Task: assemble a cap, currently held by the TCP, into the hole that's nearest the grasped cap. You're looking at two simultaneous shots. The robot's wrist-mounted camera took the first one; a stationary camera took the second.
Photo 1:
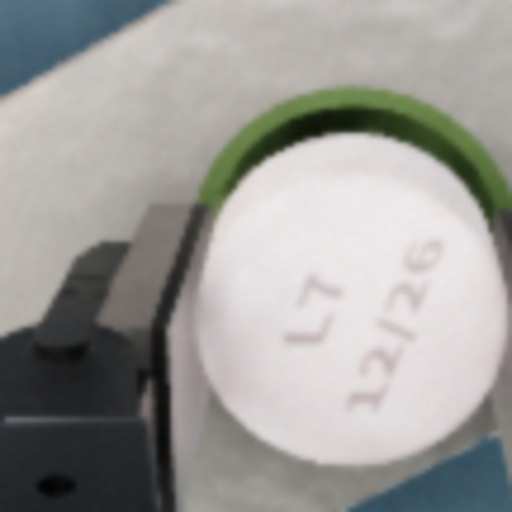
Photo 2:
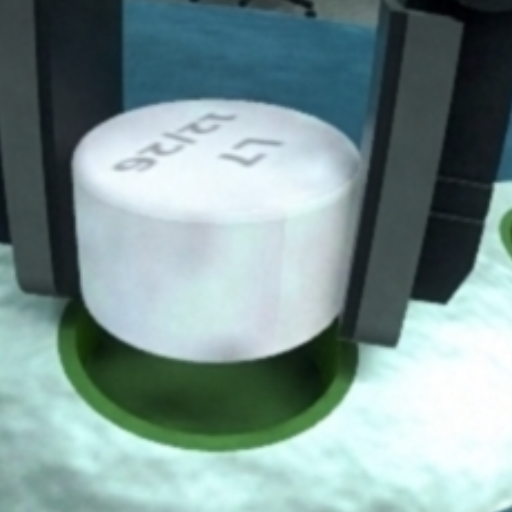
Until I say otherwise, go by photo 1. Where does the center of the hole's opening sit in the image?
(354, 251)

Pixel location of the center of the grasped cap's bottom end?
(351, 273)

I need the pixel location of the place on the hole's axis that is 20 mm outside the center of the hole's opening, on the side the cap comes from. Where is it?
(343, 297)

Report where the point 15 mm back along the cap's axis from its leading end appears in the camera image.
(353, 317)

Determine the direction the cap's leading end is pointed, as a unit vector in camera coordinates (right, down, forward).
[-0.05, -0.06, 1.00]

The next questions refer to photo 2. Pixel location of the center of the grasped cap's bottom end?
(213, 275)

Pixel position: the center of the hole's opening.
(209, 329)

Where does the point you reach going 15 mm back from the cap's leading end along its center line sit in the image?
(215, 162)

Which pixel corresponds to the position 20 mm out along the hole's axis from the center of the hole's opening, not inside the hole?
(222, 195)

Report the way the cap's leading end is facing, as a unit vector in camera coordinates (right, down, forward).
[-0.02, 0.80, 0.60]

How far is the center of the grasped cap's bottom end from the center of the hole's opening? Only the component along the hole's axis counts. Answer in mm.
8 mm

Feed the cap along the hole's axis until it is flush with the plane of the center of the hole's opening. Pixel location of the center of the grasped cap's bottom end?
(209, 327)

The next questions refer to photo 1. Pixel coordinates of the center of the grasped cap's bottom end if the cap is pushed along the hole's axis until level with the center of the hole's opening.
(355, 254)

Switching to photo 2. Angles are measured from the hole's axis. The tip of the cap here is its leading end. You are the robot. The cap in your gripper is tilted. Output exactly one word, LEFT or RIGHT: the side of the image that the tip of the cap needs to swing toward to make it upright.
LEFT

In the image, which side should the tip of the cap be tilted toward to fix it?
Left

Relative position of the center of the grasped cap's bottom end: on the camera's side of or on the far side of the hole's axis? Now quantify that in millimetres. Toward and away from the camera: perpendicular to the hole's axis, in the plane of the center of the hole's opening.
0 mm

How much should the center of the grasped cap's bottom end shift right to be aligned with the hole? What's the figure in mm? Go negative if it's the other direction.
0

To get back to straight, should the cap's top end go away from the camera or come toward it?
Toward

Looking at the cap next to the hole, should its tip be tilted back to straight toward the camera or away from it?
Its tip should be tilted back away from the camera.
